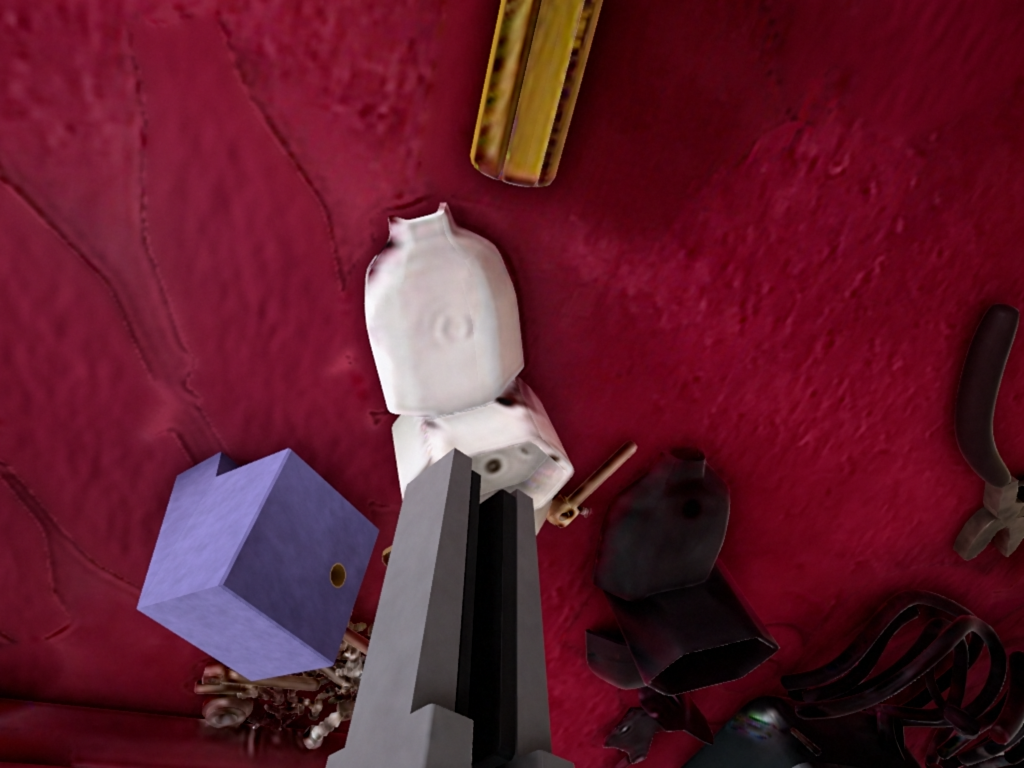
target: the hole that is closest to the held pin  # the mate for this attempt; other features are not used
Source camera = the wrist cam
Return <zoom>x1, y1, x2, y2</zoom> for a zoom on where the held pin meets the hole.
<zoom>250, 500, 400, 650</zoom>
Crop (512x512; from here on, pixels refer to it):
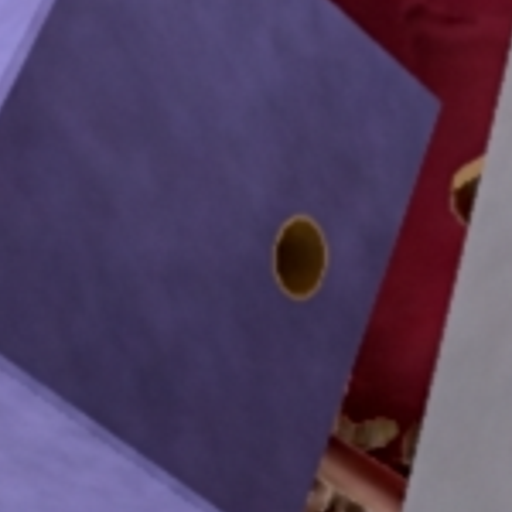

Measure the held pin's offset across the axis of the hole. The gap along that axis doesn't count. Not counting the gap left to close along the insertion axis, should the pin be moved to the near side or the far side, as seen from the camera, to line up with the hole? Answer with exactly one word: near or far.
far

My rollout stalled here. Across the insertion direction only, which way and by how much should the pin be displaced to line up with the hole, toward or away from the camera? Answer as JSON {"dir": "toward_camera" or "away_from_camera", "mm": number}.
{"dir": "away_from_camera", "mm": 6.6}
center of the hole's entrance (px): (300, 257)
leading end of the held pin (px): (464, 203)
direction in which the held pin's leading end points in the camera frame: [-0.75, 0.49, 0.43]
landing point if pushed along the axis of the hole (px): (222, 268)
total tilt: 11°
